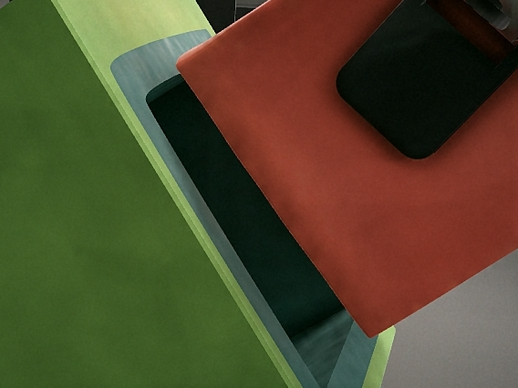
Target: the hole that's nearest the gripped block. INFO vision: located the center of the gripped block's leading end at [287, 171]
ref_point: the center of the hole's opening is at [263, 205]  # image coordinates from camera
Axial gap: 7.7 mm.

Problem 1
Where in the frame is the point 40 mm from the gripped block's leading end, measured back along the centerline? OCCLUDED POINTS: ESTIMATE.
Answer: [449, 60]

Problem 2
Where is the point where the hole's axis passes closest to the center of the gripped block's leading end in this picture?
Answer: [294, 187]

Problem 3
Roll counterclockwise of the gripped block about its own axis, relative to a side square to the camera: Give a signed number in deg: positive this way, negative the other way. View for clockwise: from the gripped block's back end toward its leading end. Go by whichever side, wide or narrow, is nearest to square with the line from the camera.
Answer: 3

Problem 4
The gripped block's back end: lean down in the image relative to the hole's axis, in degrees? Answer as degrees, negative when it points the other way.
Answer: -4

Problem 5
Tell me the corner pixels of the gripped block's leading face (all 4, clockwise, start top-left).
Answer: [160, 51], [225, 38], [384, 263], [369, 345]

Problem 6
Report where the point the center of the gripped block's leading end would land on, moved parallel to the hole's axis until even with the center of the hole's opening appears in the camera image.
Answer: [257, 189]

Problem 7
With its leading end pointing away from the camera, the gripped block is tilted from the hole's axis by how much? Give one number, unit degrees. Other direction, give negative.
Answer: -2

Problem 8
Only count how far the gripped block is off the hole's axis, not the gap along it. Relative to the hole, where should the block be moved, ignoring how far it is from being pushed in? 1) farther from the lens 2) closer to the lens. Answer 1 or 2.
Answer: 2

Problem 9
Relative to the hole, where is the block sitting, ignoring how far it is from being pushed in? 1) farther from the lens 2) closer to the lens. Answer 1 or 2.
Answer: 1

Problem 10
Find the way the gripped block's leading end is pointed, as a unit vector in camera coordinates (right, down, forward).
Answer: [-0.79, 0.56, 0.24]

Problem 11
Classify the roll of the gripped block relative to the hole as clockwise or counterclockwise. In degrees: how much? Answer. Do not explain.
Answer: Counterclockwise, 1°

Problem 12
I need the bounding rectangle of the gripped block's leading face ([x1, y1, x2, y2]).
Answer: [160, 38, 384, 345]
